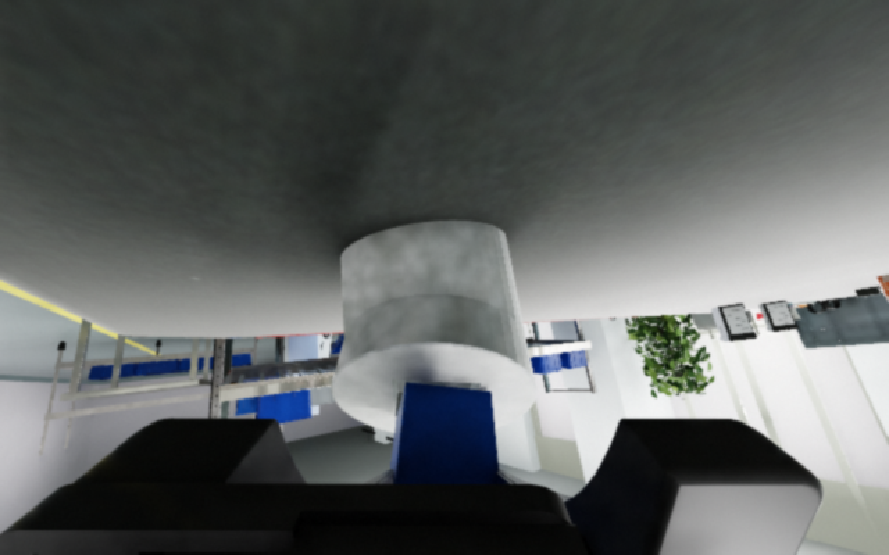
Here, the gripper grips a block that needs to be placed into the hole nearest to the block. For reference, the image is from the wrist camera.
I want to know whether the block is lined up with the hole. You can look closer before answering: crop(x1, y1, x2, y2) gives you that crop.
crop(360, 360, 550, 550)
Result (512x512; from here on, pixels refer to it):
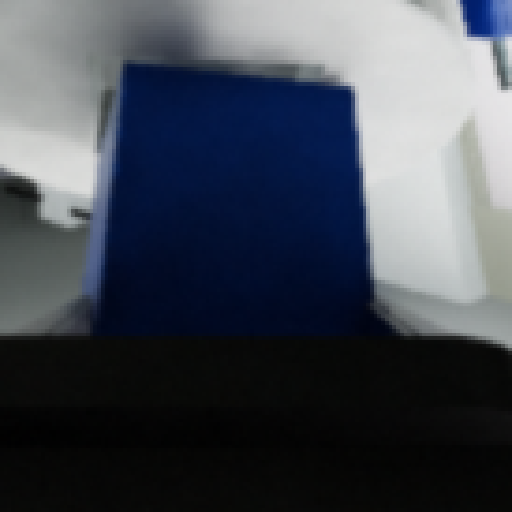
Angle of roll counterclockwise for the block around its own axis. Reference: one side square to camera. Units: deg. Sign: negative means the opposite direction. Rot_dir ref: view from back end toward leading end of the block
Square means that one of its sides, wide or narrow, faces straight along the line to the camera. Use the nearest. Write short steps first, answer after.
Across its leading end, its midline runs from (110, 111) to (321, 133)
Square to the camera, that would run from (109, 120) to (325, 124)
So it's rolled about 11° clockwise
Final answer: -11
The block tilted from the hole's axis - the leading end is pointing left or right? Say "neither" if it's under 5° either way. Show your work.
Leading end at (217, 122)
30 mm back along its center line: (214, 289)
If it were straight, that would be at (215, 288)
The difference has a component of 1.3 px left
At about 5.6 px/mm, that's 1.3 / 5.6 = 0.2 mm
Its back end leans asin(0.2 / 30) = 0° that way
Final answer: neither
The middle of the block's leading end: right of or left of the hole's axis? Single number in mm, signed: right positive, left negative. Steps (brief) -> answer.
Leading end at (217, 122), hole at (200, 112)
Gap along the axis ≈ 1.8 mm
Pushed straight in, it lands at (218, 113)
Its miss has a component of 17.2 px right
Scale that way ≈ 4.85 px/mm
Offset = 17.2 / 4.85 = 3.5 mm
Final answer: 3.5
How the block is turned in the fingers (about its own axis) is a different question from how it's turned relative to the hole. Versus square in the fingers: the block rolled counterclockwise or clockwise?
clockwise
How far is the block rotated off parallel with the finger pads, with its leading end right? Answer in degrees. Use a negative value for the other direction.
1
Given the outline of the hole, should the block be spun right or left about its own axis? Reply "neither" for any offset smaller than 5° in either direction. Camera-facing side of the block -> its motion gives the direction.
left
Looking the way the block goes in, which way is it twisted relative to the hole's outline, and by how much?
Clockwise, 8°
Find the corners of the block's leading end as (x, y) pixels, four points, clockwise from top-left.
(124, 59), (355, 86), (293, 172), (98, 153)
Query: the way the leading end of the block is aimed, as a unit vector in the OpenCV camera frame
[0.01, -0.70, 0.72]
